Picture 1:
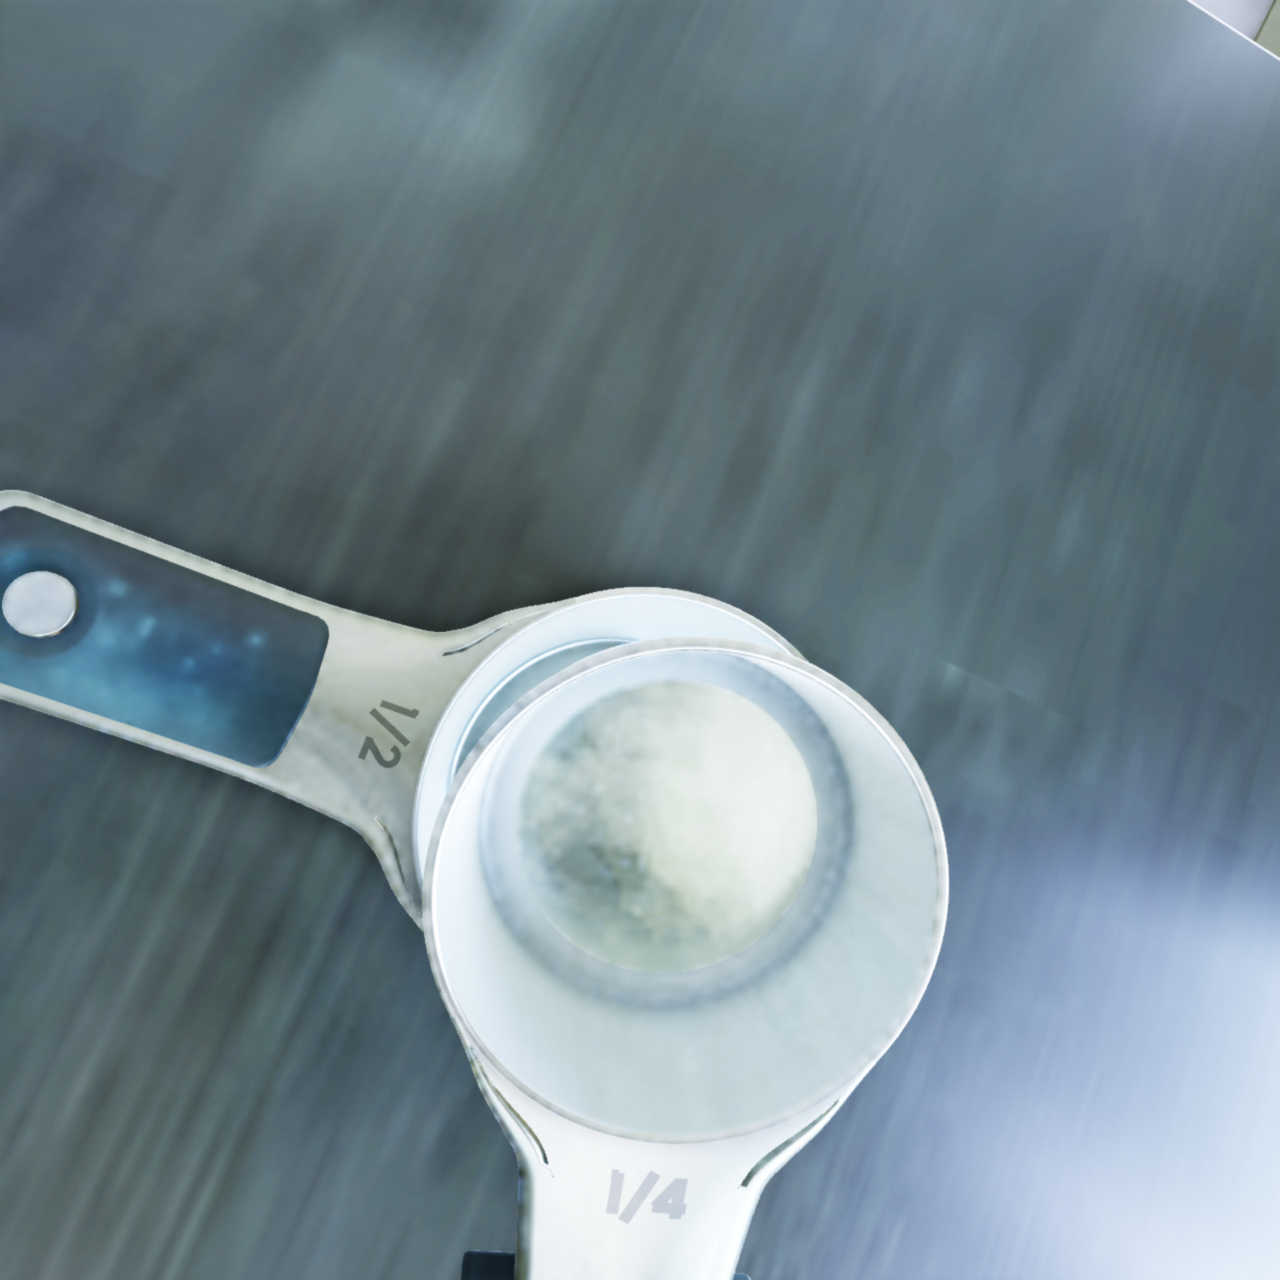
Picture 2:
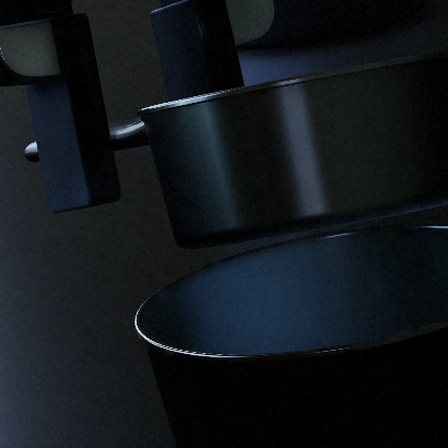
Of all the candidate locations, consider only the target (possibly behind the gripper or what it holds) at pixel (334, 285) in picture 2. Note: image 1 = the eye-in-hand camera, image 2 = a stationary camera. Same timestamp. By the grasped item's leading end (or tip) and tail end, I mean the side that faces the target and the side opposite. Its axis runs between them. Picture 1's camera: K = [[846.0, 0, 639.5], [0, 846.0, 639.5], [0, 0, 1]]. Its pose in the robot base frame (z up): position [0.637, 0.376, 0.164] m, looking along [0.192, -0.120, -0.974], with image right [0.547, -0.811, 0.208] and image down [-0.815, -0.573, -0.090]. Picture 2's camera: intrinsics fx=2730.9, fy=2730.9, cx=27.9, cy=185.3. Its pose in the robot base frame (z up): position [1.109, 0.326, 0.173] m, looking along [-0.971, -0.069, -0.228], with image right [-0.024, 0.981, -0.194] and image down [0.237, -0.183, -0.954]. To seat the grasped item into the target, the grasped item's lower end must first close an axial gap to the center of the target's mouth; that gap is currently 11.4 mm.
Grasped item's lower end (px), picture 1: (667, 826)
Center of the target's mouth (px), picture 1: (650, 820)
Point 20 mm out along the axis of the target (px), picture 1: (684, 838)
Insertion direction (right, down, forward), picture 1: [-0.21, 0.09, 0.97]
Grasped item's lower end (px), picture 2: (326, 224)
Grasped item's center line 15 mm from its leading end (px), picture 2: (310, 140)
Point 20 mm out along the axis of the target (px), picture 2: (315, 178)
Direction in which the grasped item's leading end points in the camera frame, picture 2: [0.18, 0.98, -0.01]
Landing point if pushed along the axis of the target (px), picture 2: (337, 285)
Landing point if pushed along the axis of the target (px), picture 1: (649, 817)
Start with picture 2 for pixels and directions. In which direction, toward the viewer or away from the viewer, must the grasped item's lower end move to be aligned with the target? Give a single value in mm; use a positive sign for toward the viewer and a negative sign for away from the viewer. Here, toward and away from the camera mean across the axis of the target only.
0
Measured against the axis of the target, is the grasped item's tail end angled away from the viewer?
Yes
